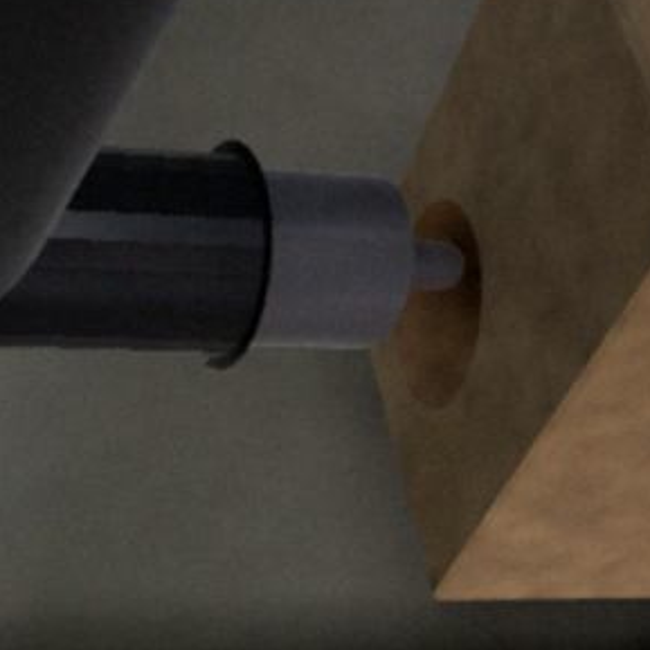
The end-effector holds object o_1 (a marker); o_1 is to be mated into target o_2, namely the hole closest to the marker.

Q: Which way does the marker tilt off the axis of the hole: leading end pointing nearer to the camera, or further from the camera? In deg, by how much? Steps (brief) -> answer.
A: If it were straight, the marker would be seen about 66° from end-on
It's seen about 58° from end-on
Its back end leans 66 - 58 = 8° nearer to the camera, so its leading end points further from the camera
Answer: 8 deg further
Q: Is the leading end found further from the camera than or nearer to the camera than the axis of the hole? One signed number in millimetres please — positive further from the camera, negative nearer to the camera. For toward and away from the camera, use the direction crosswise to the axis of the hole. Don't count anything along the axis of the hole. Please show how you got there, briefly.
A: Leading end at (460, 266), hole at (435, 305)
Gap along the axis ≈ 2.5 mm
Pushed straight in, it lands at (485, 267)
Its miss has a component of 47.2 px nearer to the camera
Scale that way ≈ 4.35 px/mm
Offset = 47.2 / 4.35 = 10.9 mm
Answer: -10.9
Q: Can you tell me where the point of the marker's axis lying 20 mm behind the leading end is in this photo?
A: (263, 257)
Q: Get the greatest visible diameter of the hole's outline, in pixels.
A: 213
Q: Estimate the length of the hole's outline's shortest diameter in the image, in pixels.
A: 85
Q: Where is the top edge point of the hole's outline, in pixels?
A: (442, 198)
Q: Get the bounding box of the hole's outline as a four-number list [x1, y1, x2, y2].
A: [395, 198, 482, 411]
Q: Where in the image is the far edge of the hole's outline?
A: (395, 303)
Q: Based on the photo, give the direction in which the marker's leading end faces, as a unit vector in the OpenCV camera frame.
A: [0.95, -0.01, 0.31]
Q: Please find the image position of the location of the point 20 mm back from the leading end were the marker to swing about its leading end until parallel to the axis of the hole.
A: (252, 260)
